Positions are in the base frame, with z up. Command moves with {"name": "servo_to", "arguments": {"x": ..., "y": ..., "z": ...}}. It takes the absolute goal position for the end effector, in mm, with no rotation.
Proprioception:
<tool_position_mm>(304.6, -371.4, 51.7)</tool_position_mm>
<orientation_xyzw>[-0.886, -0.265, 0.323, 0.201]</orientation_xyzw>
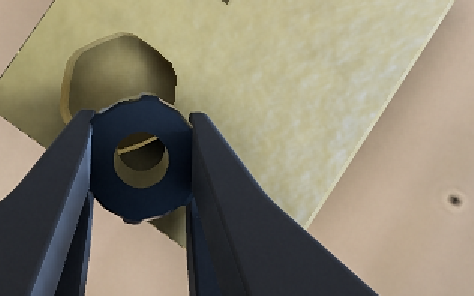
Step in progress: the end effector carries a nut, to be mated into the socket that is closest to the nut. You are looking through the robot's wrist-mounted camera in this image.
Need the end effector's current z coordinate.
51.7

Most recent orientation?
[-0.886, -0.265, 0.323, 0.201]
